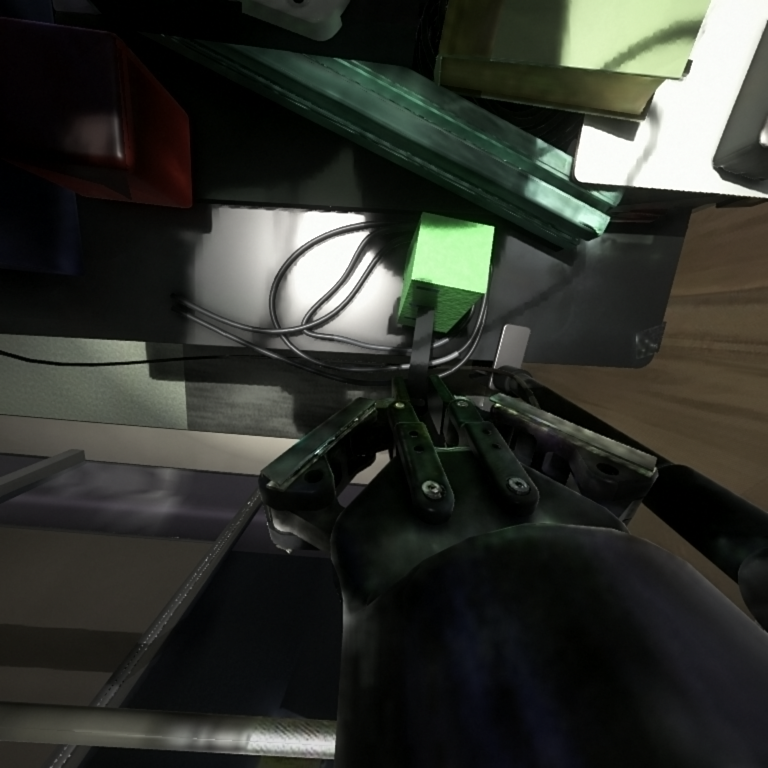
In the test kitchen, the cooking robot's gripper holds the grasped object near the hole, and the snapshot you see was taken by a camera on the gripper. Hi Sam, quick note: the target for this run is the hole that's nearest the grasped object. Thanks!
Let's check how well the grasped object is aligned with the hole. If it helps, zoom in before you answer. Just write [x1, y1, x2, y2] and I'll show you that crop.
[380, 260, 480, 360]
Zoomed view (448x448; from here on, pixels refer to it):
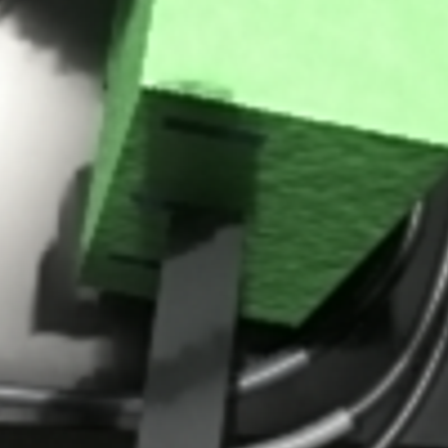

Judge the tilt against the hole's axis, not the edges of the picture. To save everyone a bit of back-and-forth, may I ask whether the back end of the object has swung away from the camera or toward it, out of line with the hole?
Toward

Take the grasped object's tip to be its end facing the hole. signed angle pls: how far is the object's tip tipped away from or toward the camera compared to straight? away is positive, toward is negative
+8°

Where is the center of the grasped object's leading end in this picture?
[209, 207]

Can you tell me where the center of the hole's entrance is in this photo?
[176, 206]

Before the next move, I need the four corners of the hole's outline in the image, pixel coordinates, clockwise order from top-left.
[137, 194], [220, 210], [215, 218], [133, 202]

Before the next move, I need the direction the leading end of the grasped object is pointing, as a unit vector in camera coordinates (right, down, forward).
[0.16, -0.95, 0.26]

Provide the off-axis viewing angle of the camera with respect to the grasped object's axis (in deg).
58°

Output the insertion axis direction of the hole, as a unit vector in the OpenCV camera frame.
[0.17, -0.98, 0.13]

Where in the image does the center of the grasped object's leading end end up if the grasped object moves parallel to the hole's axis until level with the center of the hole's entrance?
[210, 205]

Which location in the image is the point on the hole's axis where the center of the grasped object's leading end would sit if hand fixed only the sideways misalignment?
[176, 208]
